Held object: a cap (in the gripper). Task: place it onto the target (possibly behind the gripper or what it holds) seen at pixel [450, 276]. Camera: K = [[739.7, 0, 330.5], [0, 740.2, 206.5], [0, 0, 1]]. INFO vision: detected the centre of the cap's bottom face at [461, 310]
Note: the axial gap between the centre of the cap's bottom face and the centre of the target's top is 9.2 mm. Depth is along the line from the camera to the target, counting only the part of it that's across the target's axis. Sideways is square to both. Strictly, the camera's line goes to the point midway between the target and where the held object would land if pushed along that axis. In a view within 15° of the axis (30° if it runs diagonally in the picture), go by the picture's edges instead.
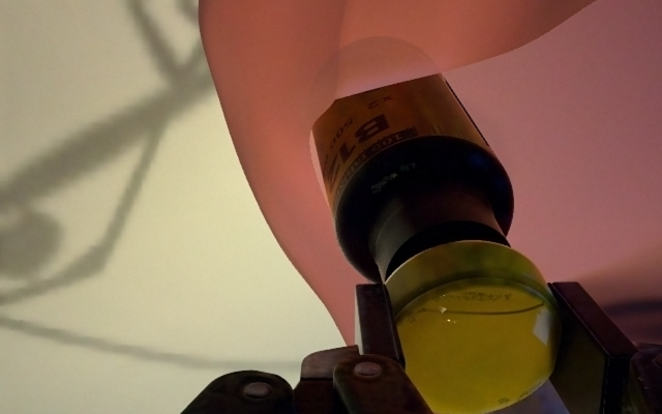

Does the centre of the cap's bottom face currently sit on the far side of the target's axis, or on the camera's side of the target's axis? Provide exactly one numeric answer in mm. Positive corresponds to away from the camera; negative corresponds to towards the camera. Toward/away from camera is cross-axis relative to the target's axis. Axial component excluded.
3
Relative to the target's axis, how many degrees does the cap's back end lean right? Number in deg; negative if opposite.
-5
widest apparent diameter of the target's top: 134 px
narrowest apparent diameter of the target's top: 102 px
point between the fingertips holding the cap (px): [462, 321]
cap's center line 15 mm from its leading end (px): [474, 357]
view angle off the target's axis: 41°
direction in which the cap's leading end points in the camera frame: [-0.04, -0.55, 0.83]
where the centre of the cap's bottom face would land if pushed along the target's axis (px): [450, 285]
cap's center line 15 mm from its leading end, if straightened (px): [479, 355]
